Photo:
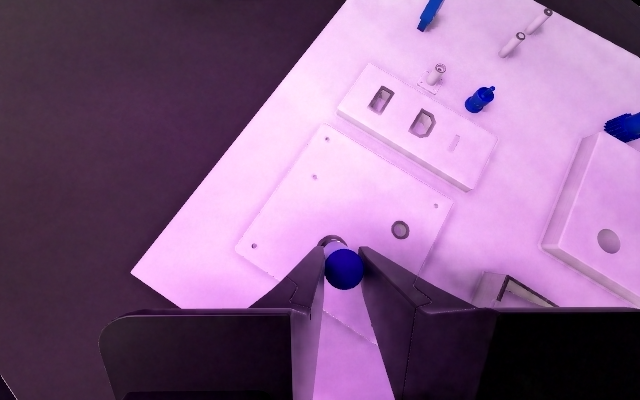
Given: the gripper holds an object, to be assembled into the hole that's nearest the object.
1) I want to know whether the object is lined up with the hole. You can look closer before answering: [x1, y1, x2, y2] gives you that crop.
[270, 190, 370, 290]
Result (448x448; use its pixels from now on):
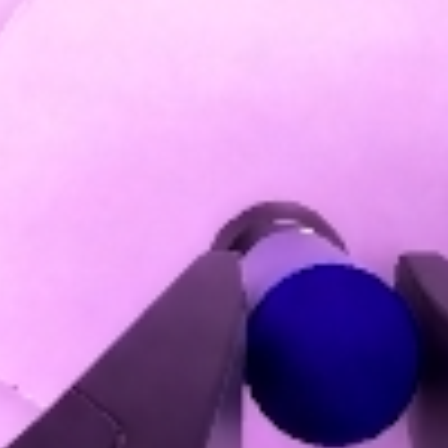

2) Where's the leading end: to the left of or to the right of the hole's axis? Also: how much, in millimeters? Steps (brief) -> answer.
Leading end at (294, 290), hole at (278, 278)
Gap along the axis ≈ 13.1 mm
Pushed straight in, it lands at (282, 289)
Its miss has a component of 3.9 px to the right
Scale that way ≈ 6.8 px/mm
Offset = 3.9 / 6.8 = 0.6 mm
Final answer: 0.6 mm right

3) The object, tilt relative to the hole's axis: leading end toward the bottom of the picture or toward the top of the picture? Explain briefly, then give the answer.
Leading end at (294, 290)
30 mm back along its center line: (314, 323)
If it were straight, that would be at (329, 293)
The difference has a component of 29.6 px toward the bottom of the picture
At about 9.66 px/mm, that's 29.6 / 9.66 = 3.1 mm
Its tail end leans asin(3.1 / 30) = 6° that way, so its leading end points toward the top of the picture
Final answer: Up

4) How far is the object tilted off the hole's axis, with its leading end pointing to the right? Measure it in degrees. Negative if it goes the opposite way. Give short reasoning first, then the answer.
Leading end at (294, 290)
30 mm back along its center line: (314, 323)
If it were straight, that would be at (329, 293)
The difference has a component of 16.1 px to the left
At about 9.3 px/mm, that's 16.1 / 9.3 = 1.7 mm
Its tail end leans asin(1.7 / 30) = 3° that way, so its leading end points to the right
Final answer: +3
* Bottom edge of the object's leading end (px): (294, 351)
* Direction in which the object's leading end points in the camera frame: [-0.01, 0.11, 0.99]
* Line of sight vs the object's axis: 8°
